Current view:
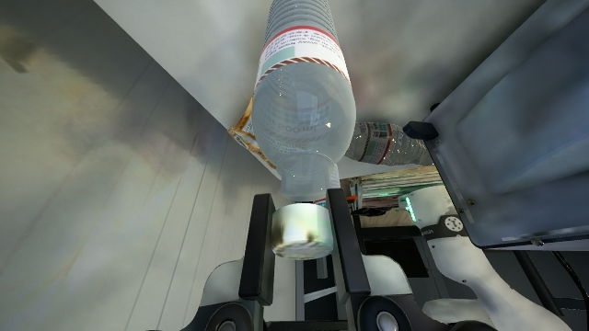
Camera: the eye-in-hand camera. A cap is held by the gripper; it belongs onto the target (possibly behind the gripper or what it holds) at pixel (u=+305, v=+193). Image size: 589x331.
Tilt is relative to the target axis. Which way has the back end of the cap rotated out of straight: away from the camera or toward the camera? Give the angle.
Toward the camera, 12°
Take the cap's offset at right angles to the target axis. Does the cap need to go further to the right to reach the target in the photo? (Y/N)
Y
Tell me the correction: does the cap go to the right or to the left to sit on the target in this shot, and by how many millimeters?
To the right, 2 millimeters
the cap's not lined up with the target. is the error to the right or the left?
to the left
